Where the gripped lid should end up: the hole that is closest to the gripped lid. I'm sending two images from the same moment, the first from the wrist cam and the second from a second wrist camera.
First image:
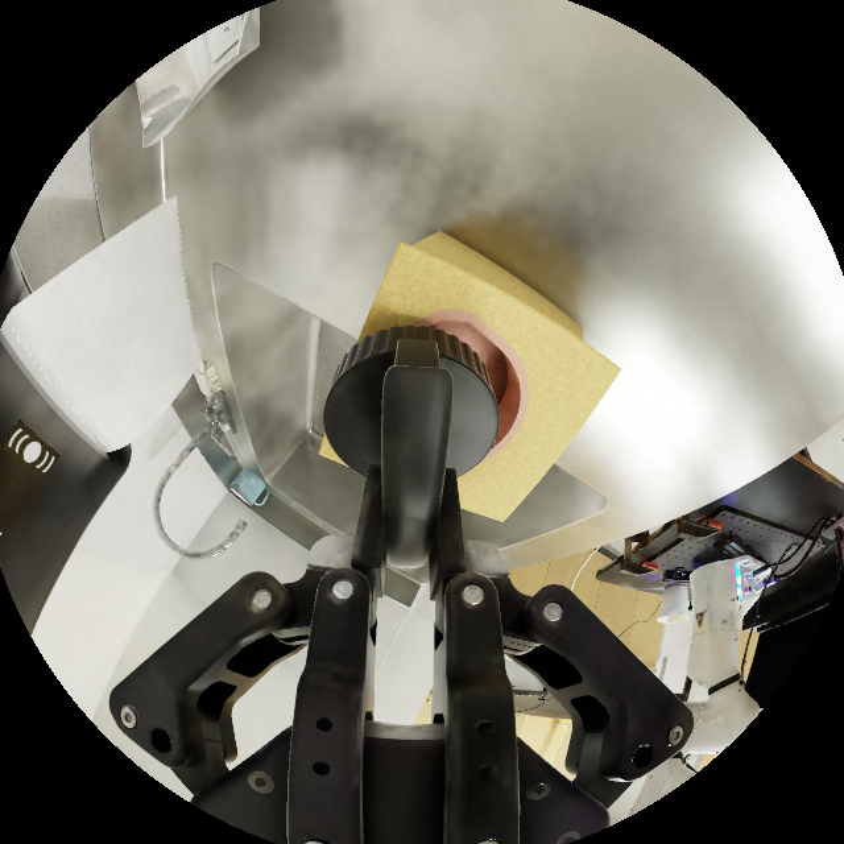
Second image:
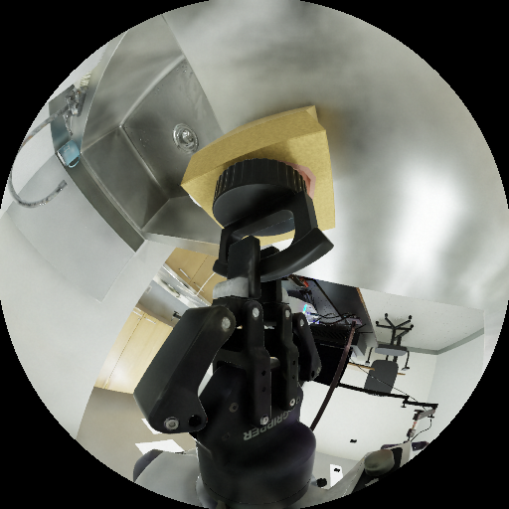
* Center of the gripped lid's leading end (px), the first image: [411, 399]
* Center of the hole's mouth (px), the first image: [446, 403]
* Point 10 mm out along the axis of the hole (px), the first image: [446, 413]
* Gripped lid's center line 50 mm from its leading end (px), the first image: [409, 492]
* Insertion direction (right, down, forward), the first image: [0.04, -0.50, 0.87]
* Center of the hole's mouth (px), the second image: [269, 199]
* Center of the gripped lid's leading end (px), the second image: [261, 192]
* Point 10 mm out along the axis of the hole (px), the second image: [270, 207]
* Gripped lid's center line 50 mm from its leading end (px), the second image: [260, 254]
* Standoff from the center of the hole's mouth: 6.9 mm
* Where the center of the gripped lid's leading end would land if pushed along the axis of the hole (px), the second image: [260, 186]
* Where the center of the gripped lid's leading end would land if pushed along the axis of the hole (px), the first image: [412, 392]

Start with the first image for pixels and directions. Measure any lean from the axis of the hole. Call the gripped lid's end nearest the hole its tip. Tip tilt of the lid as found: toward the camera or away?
As found, the tip is tilted 9° toward the camera.

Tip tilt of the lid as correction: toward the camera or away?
As correction, the tip should be tilted 9° away from the camera.

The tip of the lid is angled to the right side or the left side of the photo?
It is angled to the left side.

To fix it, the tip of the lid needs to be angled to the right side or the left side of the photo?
It needs to be angled to the right side.

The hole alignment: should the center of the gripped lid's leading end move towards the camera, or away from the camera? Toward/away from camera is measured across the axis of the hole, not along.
Away

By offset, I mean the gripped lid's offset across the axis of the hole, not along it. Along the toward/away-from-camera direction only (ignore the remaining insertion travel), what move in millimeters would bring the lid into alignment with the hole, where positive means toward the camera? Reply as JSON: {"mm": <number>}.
{"mm": -4.9}

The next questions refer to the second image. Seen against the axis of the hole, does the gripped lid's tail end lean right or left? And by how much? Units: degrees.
Left, 6 deg

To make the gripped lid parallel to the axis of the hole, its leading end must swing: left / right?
Left

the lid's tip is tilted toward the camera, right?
yes
